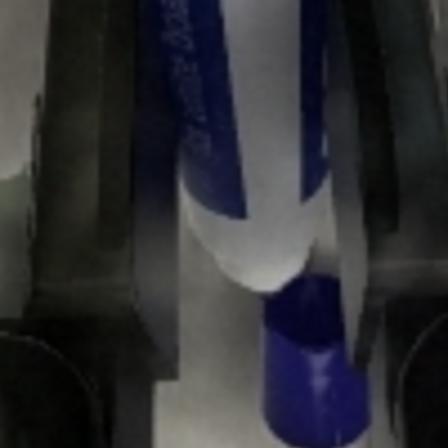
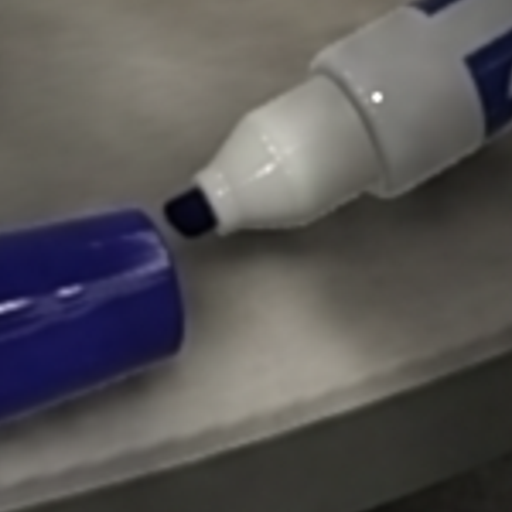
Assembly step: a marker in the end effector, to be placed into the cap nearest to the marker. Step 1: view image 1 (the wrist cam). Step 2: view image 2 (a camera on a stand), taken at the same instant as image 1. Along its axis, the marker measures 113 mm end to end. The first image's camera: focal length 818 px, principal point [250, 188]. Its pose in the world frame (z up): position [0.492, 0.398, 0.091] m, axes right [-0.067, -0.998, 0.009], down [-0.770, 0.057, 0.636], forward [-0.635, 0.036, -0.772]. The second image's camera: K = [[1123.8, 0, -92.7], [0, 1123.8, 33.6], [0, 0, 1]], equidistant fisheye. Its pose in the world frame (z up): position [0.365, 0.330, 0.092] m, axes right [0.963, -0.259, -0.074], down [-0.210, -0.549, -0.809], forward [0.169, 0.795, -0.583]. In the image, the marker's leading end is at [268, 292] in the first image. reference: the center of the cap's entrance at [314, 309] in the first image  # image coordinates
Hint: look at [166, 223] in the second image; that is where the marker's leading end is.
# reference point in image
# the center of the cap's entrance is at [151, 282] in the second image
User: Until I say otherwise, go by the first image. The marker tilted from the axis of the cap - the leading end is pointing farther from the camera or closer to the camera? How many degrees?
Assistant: farther, 18°
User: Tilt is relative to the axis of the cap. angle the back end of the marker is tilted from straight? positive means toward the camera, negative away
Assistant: +18°
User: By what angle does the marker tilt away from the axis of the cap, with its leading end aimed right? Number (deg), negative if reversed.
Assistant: 0
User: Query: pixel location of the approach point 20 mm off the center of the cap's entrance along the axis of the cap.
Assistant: [311, 207]
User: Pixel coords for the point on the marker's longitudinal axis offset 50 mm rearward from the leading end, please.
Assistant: [246, 58]
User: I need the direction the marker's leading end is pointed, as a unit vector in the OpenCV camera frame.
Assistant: [0.06, 0.54, 0.84]
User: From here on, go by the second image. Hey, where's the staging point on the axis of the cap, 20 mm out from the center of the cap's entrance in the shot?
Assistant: [325, 227]
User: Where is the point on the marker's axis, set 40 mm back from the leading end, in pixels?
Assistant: [483, 47]
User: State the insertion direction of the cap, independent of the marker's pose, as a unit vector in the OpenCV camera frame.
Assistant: [-0.96, 0.21, -0.17]
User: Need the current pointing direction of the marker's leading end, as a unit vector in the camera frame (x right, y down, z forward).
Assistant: [-0.90, 0.44, 0.02]
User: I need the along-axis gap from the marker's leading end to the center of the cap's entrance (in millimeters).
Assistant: 4.6 mm
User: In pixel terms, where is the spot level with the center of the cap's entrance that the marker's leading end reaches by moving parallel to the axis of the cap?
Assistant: [125, 235]
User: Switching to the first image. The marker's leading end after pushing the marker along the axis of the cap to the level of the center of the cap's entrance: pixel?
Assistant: [270, 313]
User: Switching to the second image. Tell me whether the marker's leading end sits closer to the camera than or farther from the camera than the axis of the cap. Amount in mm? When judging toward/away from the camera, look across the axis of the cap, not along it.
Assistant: farther, 4.0 mm
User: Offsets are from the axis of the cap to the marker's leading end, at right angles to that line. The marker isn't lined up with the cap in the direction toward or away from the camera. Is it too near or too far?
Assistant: Too far
